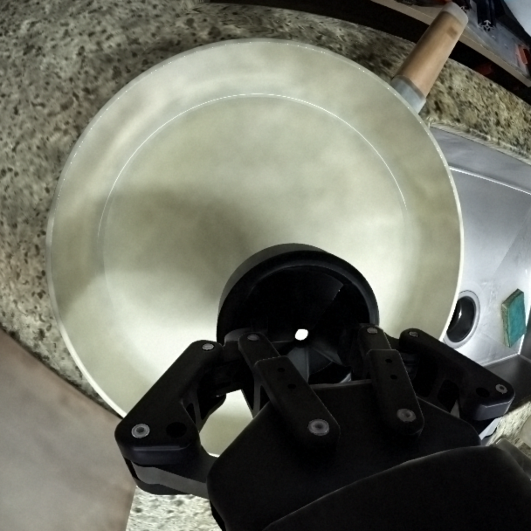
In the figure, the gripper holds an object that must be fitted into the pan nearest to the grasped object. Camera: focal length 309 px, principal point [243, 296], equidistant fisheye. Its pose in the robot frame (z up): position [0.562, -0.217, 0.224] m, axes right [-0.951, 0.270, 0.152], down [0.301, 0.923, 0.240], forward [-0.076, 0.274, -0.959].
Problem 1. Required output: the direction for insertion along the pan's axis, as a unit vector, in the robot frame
[0.00, 0.00, -1.00]

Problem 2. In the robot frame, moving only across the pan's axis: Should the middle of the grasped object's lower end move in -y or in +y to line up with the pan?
-y

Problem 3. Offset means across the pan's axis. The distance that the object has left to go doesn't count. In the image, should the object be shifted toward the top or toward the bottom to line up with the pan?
Toward the top

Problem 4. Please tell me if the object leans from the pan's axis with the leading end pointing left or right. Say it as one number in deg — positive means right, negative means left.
6

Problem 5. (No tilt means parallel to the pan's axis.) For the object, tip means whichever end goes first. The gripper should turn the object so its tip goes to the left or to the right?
So the tip goes to the left.

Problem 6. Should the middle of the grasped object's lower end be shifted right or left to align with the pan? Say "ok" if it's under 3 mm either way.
ok

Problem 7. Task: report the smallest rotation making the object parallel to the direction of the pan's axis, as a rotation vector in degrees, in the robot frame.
[0, -7, 0]

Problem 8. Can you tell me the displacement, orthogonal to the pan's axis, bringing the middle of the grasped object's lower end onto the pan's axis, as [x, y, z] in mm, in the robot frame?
[-8.2, -26.0, 0.0]

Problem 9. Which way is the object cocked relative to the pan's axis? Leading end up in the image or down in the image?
Up
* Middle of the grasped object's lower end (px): [291, 316]
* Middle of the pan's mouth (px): [291, 268]
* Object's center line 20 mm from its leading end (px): [298, 329]
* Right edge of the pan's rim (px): [460, 268]
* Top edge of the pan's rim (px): [289, 44]
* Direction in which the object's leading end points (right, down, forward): [-0.05, -0.28, 0.96]
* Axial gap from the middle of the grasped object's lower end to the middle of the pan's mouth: 4.8 mm
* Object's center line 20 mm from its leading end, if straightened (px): [302, 327]
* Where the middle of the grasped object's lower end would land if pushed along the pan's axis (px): [288, 313]
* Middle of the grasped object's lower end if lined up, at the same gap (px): [294, 269]
